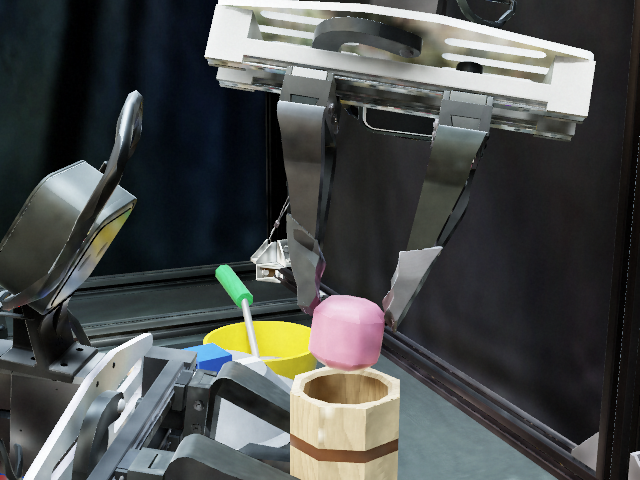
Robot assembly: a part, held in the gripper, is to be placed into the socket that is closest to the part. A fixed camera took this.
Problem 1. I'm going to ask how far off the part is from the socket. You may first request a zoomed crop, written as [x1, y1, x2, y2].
[270, 250, 450, 430]
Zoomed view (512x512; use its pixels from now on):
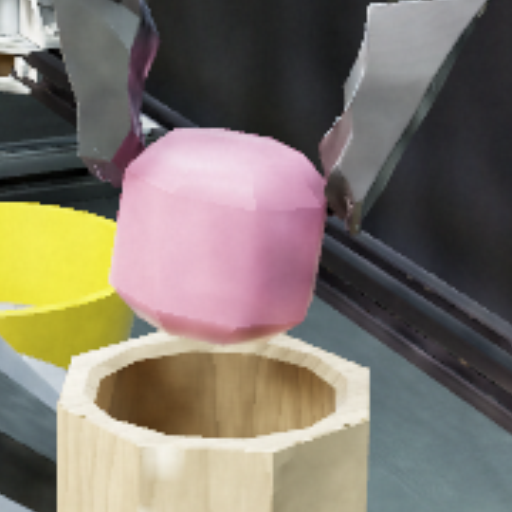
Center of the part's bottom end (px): (206, 321)
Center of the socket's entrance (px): (217, 386)
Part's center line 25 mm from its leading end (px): (234, 147)
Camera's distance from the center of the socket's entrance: 35.0 cm
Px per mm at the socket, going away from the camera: 2.8
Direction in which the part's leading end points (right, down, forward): [-0.15, 0.97, 0.18]
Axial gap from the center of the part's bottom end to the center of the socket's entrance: 8.5 mm
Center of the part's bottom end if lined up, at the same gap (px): (217, 328)
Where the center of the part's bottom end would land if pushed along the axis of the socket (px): (206, 379)
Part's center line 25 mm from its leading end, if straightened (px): (208, 147)
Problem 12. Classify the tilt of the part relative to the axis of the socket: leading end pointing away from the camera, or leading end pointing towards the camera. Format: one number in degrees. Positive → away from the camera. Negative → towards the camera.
-3
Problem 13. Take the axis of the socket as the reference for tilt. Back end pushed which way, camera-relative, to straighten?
Toward the camera.
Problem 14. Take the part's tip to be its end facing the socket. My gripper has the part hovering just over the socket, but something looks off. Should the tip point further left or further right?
Further right.
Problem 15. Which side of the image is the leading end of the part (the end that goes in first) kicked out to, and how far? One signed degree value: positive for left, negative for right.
8°
